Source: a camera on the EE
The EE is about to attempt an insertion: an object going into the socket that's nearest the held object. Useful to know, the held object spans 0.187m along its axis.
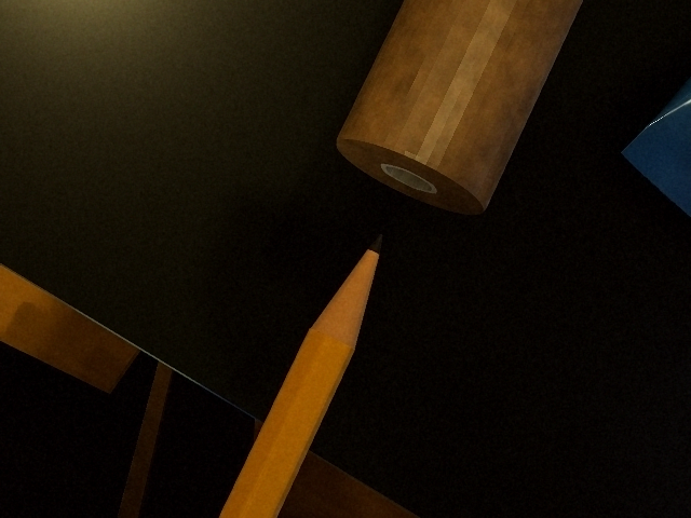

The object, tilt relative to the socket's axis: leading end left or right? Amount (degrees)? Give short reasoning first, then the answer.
Leading end at [381, 234]
30 mm back along its center line: [292, 423]
If it were straight, that would be at [293, 420]
The difference has a component of 0.6 px right
At about 7.01 px/mm, that's 0.6 / 7.01 = 0.1 mm
Its tail end leans asin(0.1 / 30) = 0° that way
=> 0°
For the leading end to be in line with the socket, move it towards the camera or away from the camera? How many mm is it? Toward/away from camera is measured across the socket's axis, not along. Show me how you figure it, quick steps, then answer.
Leading end at [381, 234], socket at [408, 178]
Gap along the axis ≈ 10.2 mm
Pushed straight in, it lands at [410, 173]
Its miss has a component of 6.0 px towards the camera
Scale that way ≈ 1.46 px/mm
Offset = 6.0 / 1.46 = 4.1 mm
=> Away, 4.1 mm
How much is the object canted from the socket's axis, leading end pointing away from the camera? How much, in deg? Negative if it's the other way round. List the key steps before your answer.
If it were straight, the object would be seen about 83° from end-on
It's seen about 78° from end-on
Its tail end leans 83 - 78 = 5° towards the camera, so its leading end points away from the camera
=> +5
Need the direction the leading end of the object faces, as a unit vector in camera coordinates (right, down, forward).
[0.43, -0.89, 0.16]
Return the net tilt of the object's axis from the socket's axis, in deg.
5°
